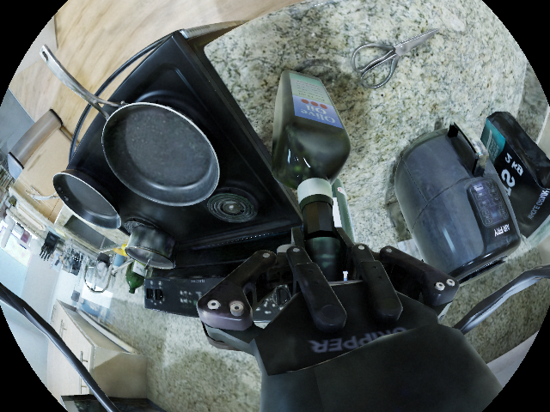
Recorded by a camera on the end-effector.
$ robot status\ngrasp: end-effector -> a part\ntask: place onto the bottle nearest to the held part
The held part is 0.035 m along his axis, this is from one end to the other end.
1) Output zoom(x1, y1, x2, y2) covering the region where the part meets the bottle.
zoom(280, 210, 380, 310)
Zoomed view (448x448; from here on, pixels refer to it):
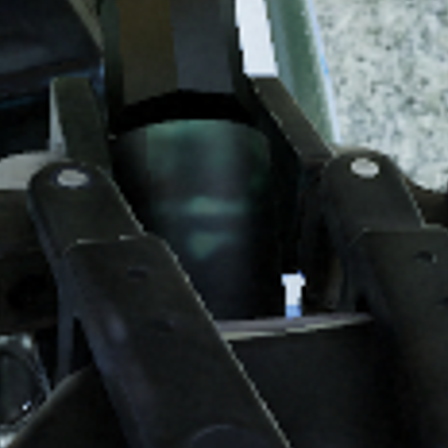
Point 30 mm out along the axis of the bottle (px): (195, 289)
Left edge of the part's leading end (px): (91, 164)
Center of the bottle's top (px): (180, 124)
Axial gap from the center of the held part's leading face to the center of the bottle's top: 6 mm
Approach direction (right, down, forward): [0.02, -0.80, 0.60]
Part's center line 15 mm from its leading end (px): (187, 239)

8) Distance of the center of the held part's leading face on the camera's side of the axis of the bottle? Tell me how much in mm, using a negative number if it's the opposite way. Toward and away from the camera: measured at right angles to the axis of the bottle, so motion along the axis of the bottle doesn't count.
0

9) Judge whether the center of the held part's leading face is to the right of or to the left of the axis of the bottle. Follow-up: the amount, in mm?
1 mm left

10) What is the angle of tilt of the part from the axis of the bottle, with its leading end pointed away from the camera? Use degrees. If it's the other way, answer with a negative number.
-4

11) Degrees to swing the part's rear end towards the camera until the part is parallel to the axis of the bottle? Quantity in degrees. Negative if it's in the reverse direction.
4
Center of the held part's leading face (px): (180, 155)
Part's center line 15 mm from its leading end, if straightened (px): (187, 237)
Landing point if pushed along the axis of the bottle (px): (177, 126)
